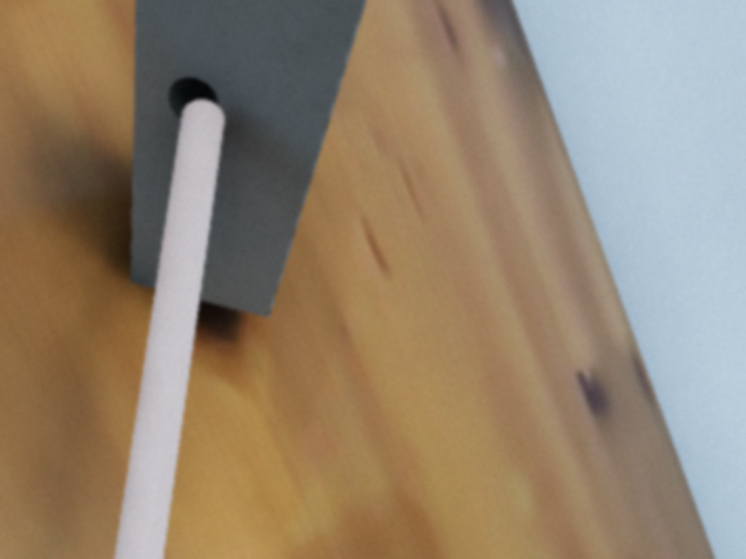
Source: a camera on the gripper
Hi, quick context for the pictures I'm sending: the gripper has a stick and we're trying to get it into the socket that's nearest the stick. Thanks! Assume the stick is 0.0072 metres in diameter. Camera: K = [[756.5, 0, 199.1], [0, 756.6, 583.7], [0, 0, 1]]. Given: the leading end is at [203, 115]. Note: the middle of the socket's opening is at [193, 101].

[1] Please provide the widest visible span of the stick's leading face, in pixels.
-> 43 px
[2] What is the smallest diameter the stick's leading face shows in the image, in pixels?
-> 33 px
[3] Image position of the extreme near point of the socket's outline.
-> [199, 79]
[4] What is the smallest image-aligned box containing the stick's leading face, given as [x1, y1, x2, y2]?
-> [182, 97, 224, 131]
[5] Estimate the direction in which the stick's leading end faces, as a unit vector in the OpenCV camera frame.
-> [0.13, -0.98, 0.18]
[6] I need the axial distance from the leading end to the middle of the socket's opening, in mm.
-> 4 mm
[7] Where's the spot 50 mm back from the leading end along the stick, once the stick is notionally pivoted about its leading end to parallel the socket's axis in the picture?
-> [132, 367]
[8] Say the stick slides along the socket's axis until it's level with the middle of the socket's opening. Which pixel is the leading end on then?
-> [208, 98]
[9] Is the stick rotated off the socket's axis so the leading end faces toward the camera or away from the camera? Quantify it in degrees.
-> Toward, 5°
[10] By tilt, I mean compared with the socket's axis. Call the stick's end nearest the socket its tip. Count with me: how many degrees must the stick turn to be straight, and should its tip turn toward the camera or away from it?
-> 5 degrees, away from the camera.
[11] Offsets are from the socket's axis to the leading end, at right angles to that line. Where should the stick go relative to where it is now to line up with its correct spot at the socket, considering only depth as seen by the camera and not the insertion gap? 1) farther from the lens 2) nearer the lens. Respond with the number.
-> 1
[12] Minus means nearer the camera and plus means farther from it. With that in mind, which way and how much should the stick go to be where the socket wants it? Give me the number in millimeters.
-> +2 mm
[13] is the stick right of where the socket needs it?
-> yes
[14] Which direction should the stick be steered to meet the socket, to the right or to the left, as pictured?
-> It should be steered to the left.
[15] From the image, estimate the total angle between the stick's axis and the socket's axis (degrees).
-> 8°
